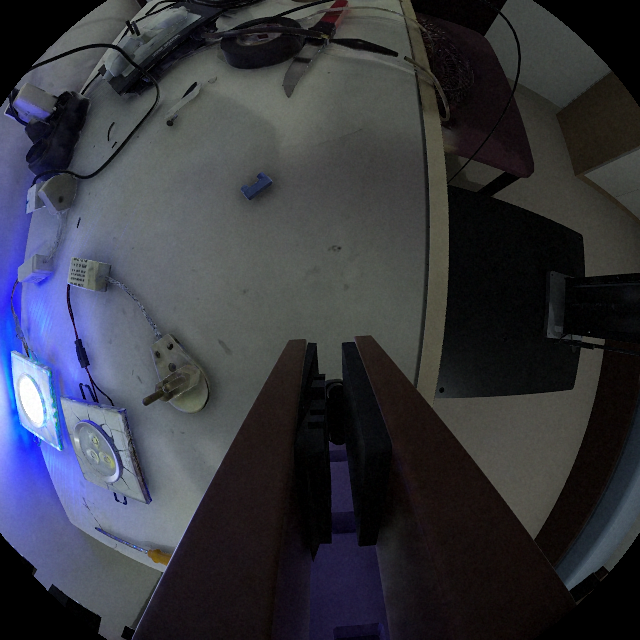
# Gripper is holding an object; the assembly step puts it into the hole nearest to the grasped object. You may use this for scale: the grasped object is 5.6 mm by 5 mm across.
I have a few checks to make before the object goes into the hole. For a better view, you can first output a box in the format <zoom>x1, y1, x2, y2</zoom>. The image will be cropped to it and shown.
<zoom>180, 330, 470, 620</zoom>
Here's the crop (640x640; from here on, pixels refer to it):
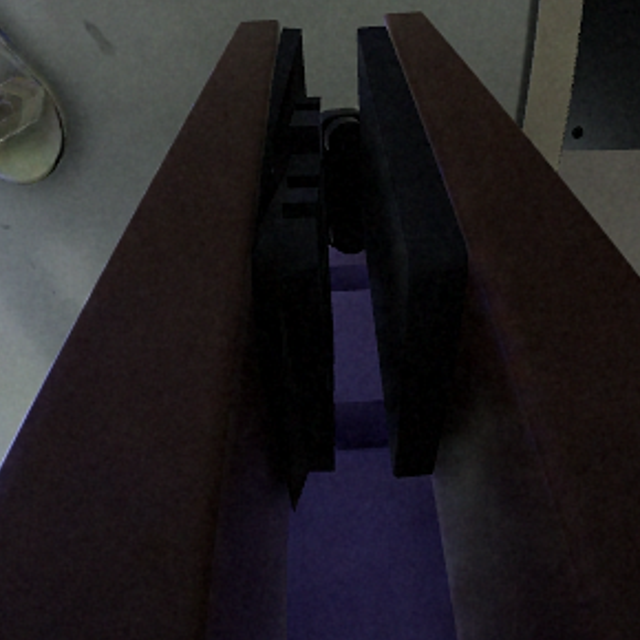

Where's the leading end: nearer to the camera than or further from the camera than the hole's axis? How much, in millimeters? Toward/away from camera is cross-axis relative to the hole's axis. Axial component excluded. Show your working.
Leading end at (348, 246), hole at (368, 423)
Gap along the axis ≈ 34.1 mm
Pushed straight in, it lands at (353, 432)
Its miss has a component of 8.7 px nearer to the camera
Scale that way ≈ 4.51 px/mm
Offset = 8.7 / 4.51 = 1.9 mm
Answer: Nearer, 1.9 mm

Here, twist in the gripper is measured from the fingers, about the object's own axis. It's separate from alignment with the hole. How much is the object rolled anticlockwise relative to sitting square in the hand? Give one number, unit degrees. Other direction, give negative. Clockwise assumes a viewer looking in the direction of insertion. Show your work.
Across its leading end, its midline runs from (325, 249) to (370, 242)
Square in the fingers, that would run from (325, 247) to (371, 244)
So it's rolled about 11° anticlockwise
Answer: 11

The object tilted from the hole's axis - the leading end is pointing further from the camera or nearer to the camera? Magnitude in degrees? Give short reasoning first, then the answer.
If it were straight, the object would be seen about 61° from end-on
It's seen about 60° from end-on
Its rear end leans 61 - 60 = 1° nearer to the camera, so its leading end points further from the camera
Answer: Further, 1°
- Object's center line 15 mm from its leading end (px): (343, 131)
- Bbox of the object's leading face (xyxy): [323, 234, 370, 258]
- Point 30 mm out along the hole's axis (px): (366, 265)
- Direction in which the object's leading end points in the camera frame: [0.05, 1.00, 0.06]
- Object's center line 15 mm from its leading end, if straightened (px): (344, 131)
